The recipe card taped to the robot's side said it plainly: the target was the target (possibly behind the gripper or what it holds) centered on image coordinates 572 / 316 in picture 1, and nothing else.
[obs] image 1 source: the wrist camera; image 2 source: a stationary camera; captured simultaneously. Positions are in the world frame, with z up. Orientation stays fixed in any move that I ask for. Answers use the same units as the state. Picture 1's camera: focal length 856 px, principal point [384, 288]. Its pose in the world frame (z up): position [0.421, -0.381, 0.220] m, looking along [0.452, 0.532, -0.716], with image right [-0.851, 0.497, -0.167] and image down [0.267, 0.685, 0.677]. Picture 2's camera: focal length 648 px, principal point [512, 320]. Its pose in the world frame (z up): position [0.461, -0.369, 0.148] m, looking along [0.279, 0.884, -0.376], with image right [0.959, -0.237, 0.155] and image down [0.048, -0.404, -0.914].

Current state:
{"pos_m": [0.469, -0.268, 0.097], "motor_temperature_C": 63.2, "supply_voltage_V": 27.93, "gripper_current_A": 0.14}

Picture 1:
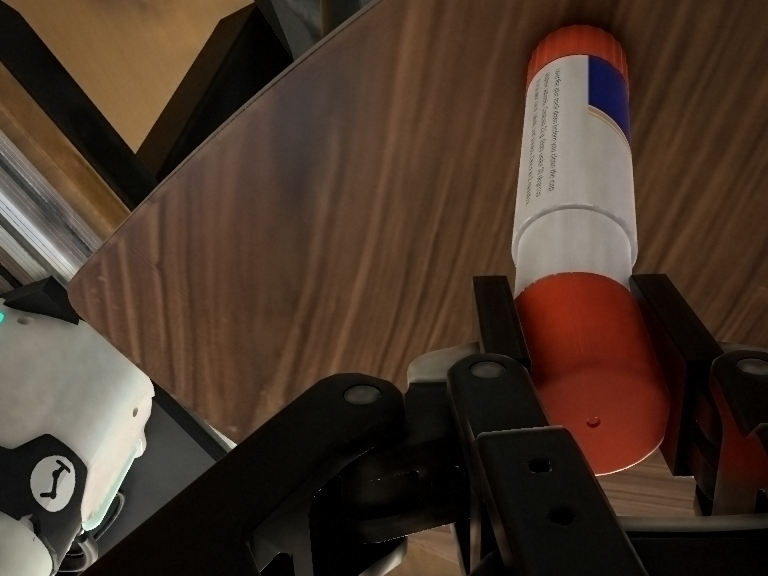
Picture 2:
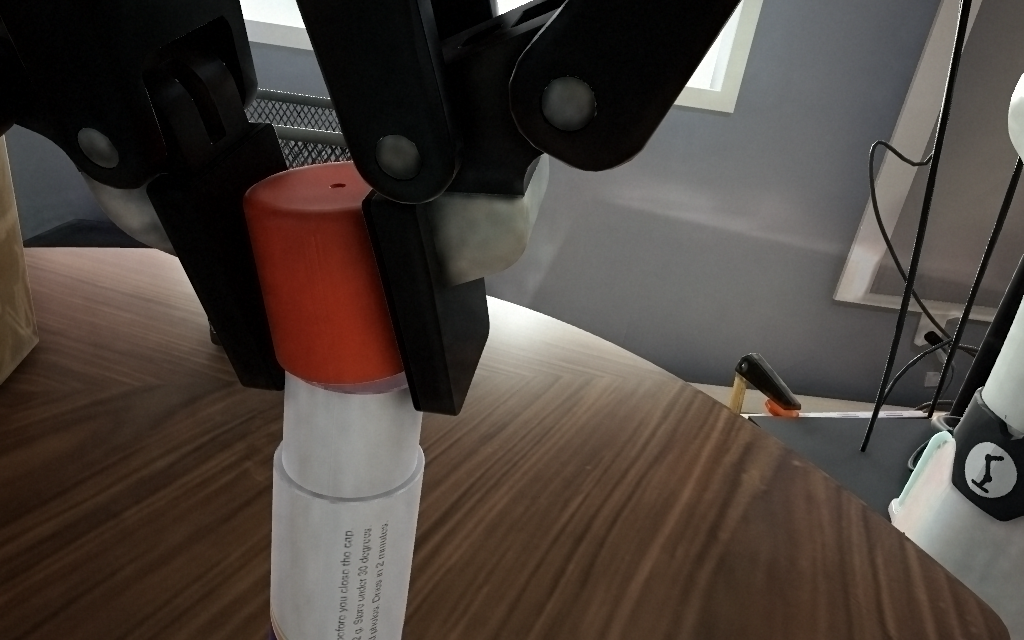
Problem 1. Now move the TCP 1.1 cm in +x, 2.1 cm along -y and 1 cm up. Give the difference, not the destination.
[0.011, -0.021, 0.010]
